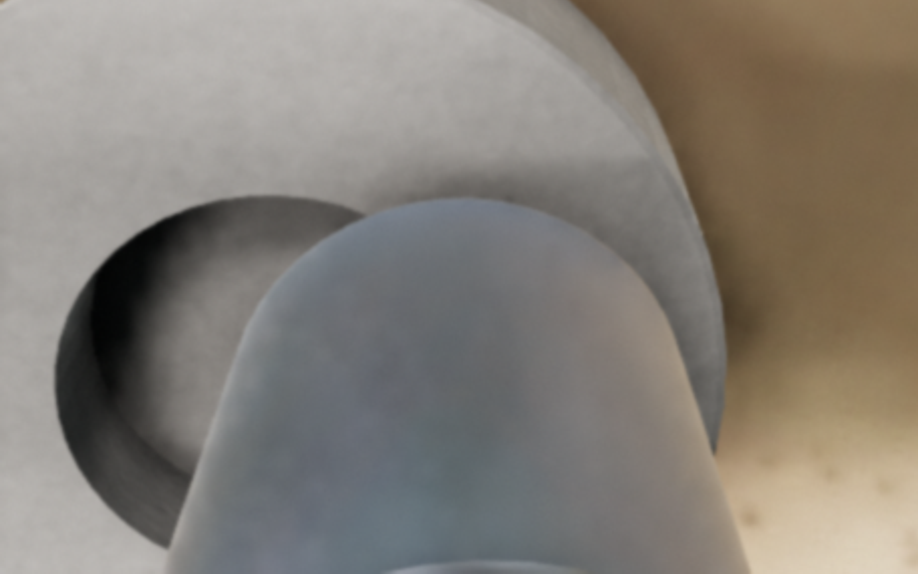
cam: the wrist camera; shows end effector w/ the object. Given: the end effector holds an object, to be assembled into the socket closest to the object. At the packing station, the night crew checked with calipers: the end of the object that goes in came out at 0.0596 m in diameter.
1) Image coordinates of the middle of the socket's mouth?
[280, 396]
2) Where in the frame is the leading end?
[461, 398]
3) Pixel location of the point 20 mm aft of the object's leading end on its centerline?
[460, 474]
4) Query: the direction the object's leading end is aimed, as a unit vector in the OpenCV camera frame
[-0.12, -0.31, 0.94]
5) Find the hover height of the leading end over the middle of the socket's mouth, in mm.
10.2 mm
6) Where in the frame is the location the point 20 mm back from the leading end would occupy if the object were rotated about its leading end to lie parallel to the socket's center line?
[458, 479]
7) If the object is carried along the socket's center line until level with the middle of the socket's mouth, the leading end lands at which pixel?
[462, 362]
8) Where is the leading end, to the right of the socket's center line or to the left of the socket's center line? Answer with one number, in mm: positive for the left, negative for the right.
-24.3
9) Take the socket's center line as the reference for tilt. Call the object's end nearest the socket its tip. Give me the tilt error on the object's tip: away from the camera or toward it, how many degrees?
Away from the camera, 2°
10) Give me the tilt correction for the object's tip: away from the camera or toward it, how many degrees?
Toward the camera, 2°
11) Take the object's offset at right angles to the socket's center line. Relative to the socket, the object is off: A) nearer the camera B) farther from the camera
A
